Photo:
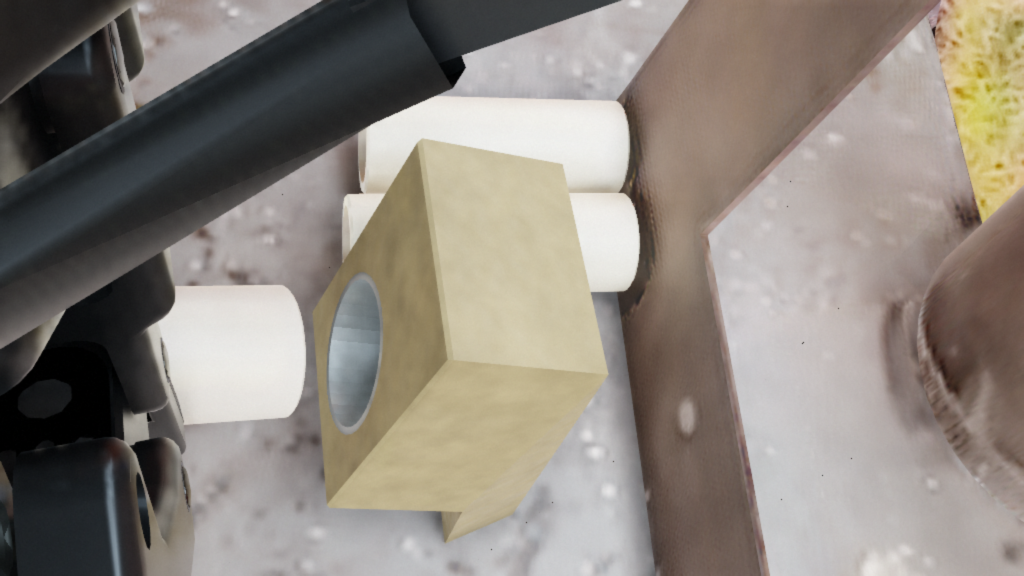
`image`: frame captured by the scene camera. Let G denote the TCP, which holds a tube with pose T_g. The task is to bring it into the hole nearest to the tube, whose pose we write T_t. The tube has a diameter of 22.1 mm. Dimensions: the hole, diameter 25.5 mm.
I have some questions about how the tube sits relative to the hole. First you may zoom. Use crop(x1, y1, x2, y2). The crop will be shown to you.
crop(140, 150, 490, 500)
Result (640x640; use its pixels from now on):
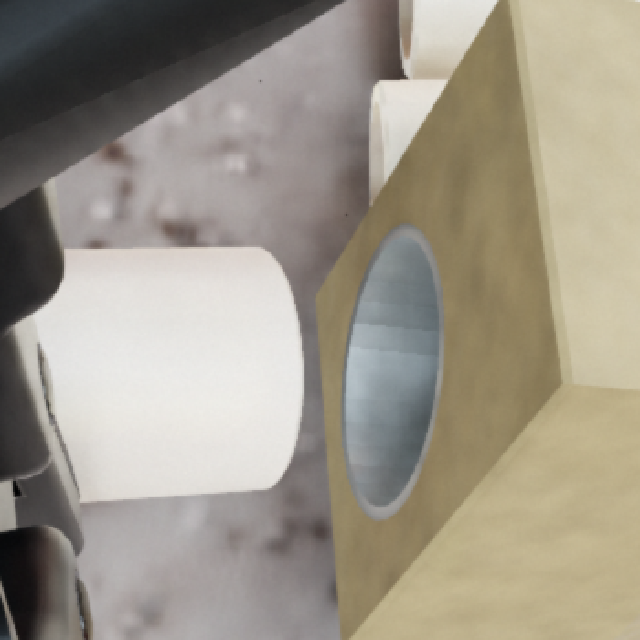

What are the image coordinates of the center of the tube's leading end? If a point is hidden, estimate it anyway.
(263, 367)

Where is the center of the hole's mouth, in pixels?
(389, 370)

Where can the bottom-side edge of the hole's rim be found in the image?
(376, 507)

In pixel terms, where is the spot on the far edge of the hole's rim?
(347, 367)

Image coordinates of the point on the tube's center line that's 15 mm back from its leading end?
(99, 374)

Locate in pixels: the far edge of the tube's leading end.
(226, 364)

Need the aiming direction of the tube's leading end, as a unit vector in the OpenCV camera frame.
[0.87, -0.01, 0.49]

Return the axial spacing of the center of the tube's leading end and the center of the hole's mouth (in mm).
12.3 mm

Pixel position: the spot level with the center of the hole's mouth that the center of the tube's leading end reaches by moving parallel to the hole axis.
(390, 379)

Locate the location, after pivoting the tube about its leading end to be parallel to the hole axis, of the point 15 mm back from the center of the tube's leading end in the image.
(98, 352)

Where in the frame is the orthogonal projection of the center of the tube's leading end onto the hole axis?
(263, 359)

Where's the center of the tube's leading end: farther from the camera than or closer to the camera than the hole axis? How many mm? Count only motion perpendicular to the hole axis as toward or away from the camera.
closer, 0.5 mm

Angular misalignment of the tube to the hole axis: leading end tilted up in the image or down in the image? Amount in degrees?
up, 7°

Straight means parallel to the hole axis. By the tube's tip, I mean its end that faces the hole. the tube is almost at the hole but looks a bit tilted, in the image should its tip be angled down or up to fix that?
its tip should be angled down.

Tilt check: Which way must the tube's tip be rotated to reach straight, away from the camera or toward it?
The tip must be rotated 3° toward the camera.

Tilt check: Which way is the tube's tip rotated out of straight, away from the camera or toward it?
The tip is rotated 3° away from the camera.
